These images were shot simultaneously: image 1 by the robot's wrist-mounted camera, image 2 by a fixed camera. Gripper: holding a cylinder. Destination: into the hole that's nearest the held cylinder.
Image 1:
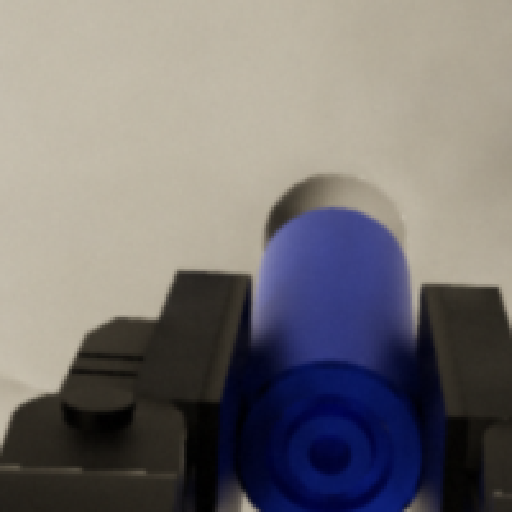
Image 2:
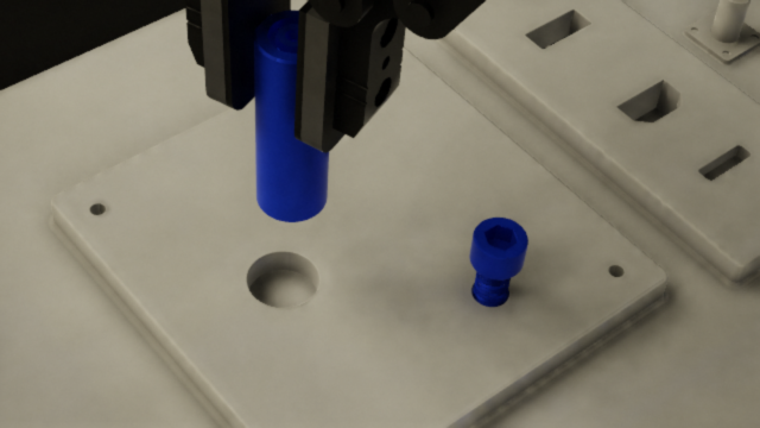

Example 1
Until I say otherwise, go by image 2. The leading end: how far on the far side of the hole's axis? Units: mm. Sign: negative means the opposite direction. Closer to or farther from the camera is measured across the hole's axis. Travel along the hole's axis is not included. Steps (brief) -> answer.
Image 2: leading end at (291, 196), hole at (283, 279)
Image 1: leading end at (333, 279), hole at (336, 243)
Let g be the gap along the axis, d the offset away from image 2's camera, and s the offset to the right in image 2
s ≈ 1.4 mm
In image 2 it looks 18.7 mm out along the axis: 0.64 g + 0.77 d = 18.7
In image 1 it looks 3.8 mm out along the axis: 0.25 g - 0.83 d - 0.49 s = 3.8
Solving: g = 26.2 mm, d = 2.5 mm
So: 2.5
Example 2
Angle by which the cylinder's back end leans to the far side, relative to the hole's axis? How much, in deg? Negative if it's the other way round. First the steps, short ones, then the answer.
If it were straight, the cylinder would be seen about 43° from end-on
It's seen about 41° from end-on
Its back end leans 43 - 41 = 2° to the near side, so its leading end points to the far side
So: -2
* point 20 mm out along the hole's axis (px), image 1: (334, 289)
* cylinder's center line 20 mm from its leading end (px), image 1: (332, 339)
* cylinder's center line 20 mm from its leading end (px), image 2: (292, 135)
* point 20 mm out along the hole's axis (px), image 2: (284, 223)
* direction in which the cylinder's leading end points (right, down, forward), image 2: [-0.05, 0.65, 0.76]
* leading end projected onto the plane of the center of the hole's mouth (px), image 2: (289, 270)
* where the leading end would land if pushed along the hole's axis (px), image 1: (335, 219)
